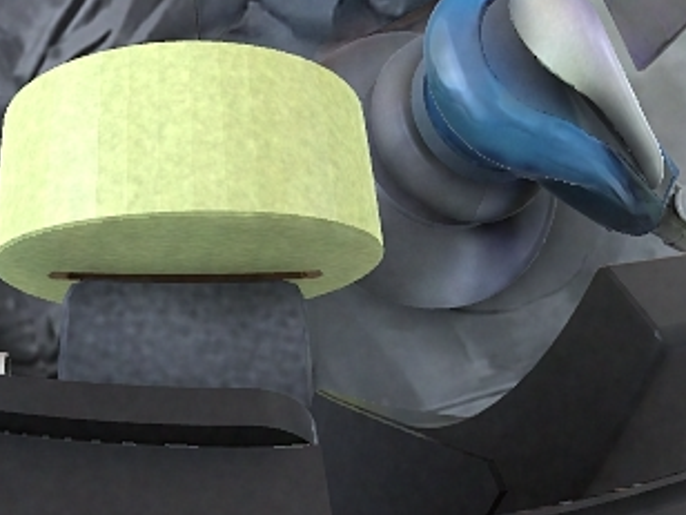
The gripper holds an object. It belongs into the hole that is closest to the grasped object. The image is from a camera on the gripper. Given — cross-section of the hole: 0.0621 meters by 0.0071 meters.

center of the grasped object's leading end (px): [185, 279]
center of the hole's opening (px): [187, 277]
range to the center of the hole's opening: 17.9 cm
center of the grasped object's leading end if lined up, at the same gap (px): [187, 279]
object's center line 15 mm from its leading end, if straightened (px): [186, 338]
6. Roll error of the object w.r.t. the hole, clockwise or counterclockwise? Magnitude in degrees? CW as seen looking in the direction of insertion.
3° counterclockwise
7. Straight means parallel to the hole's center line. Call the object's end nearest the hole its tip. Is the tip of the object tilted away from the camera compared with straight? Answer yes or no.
yes
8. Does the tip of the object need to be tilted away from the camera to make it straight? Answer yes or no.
no
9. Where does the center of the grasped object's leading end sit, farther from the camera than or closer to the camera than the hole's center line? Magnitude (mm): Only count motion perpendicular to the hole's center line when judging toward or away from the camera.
Unclear from this view: somewhere between 8 mm closer and 2 mm farther. I'd look again from closer, or from another side.
